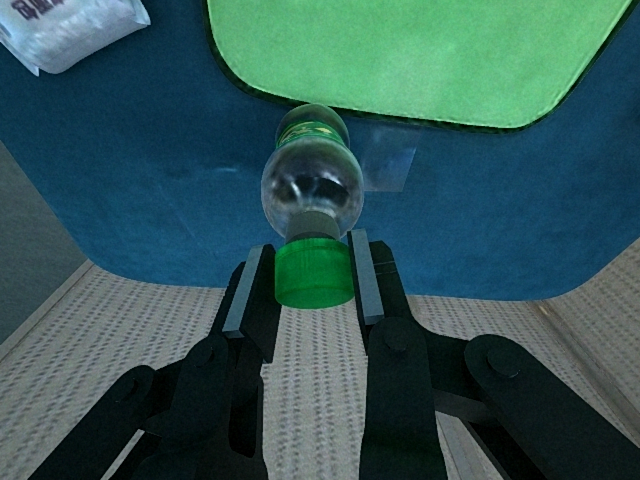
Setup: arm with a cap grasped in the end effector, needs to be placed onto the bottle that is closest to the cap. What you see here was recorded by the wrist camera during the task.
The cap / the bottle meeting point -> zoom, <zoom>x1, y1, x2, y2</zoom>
<zoom>220, 180, 390, 350</zoom>
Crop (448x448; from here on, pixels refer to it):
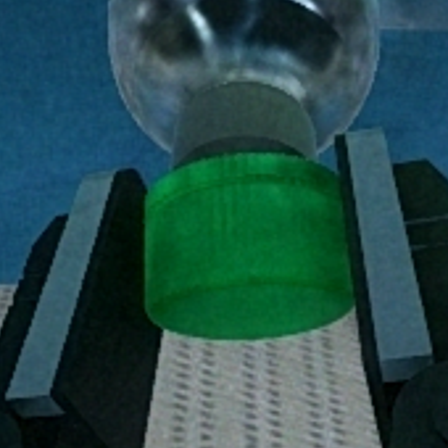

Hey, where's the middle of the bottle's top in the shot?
(244,196)

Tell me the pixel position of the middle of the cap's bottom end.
(246,201)

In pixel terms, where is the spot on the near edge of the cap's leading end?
(249,150)

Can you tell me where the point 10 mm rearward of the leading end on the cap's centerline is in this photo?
(250,263)

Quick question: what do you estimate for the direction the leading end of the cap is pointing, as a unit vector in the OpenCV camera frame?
[-0.06, -0.87, 0.49]

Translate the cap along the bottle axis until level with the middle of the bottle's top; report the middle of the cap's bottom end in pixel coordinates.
(246,171)

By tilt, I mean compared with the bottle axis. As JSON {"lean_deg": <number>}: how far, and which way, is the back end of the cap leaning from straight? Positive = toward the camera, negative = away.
{"lean_deg": -20}

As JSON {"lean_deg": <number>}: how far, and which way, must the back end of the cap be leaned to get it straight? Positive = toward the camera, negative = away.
{"lean_deg": 20}

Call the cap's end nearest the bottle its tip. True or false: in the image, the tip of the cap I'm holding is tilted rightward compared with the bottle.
False

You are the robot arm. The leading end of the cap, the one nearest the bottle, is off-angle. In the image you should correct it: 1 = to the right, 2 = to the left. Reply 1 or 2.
1

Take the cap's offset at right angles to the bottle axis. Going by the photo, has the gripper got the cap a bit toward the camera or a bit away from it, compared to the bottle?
A bit toward the camera, 5.4 mm.

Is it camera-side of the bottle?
Yes.

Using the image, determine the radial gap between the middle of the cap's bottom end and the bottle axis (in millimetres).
5.5
